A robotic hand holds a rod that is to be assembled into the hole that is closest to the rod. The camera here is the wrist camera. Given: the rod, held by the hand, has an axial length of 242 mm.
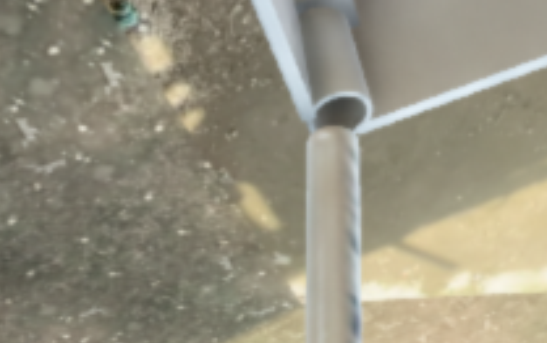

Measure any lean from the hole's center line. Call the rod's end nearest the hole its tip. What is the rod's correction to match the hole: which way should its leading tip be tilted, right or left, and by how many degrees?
Left, 12 degrees

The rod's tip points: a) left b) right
b

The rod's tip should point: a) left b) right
a

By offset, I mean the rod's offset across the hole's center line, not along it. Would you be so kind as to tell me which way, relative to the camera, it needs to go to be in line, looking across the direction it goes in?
Toward the camera

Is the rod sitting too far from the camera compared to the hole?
Yes

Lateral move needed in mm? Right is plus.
3.7 mm

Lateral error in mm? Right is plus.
-3.7 mm
